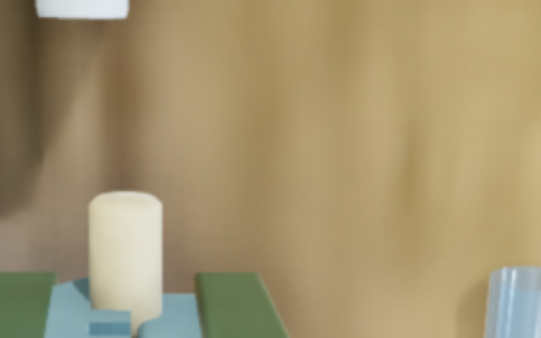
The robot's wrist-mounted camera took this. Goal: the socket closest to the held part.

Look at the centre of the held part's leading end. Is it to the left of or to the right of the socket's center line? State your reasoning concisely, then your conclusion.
Leading end at [125, 199], socket at [82, 16]
Gap along the axis ≈ 8.4 mm
Pushed straight in, it lands at [124, 17]
Its miss has a component of 42.3 px to the right
Scale that way ≈ 21.37 px/mm
Offset = 42.3 / 21.37 = 2.0 mm
Final answer: Right

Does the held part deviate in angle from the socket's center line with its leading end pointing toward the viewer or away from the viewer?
Toward
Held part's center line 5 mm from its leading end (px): [125, 297]
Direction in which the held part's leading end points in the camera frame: [0.00, -0.91, -0.41]
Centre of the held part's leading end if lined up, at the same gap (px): [84, 197]
